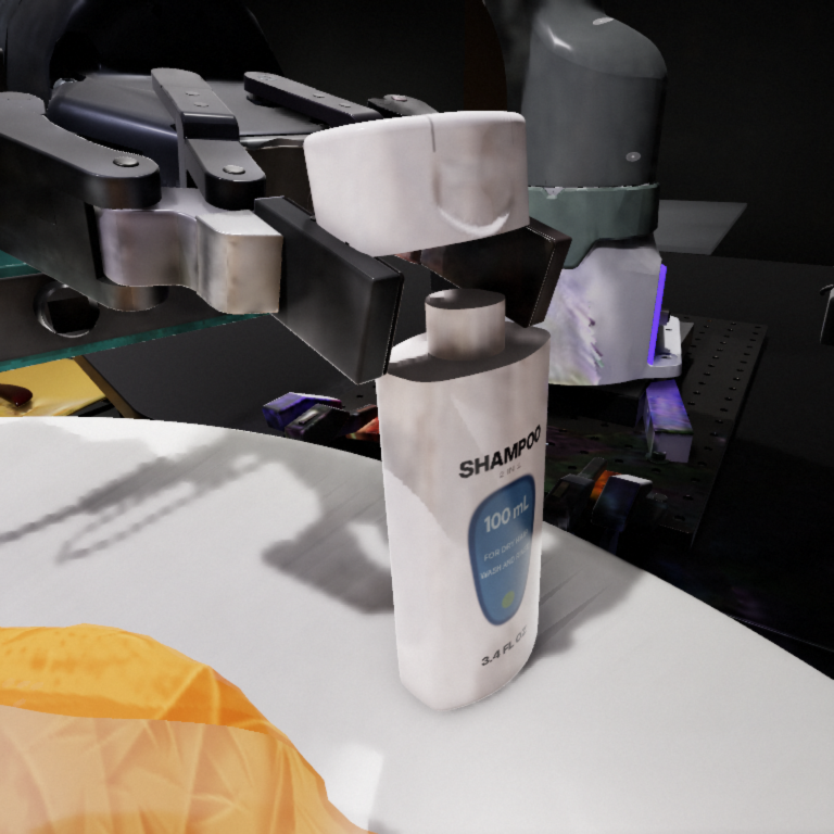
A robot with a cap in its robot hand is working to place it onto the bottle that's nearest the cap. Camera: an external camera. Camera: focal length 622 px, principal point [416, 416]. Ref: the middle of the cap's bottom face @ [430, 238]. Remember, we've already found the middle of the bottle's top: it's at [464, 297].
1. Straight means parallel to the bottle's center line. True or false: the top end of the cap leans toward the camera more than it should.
False
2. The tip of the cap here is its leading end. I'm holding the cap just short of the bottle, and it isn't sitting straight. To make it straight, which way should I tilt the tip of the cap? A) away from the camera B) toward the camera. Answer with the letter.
A
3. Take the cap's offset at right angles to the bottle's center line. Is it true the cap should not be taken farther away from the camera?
No
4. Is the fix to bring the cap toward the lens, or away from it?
Away from the lens, 9.6 mm.
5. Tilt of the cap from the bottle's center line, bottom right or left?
right
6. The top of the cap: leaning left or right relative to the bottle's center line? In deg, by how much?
4° left
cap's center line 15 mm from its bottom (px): [422, 158]
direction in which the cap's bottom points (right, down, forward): [0.11, 0.93, 0.36]
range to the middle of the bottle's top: 14.3 cm
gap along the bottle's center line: 14.7 mm
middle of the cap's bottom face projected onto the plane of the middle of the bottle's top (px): [433, 310]
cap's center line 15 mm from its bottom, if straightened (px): [427, 158]
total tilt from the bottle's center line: 5°
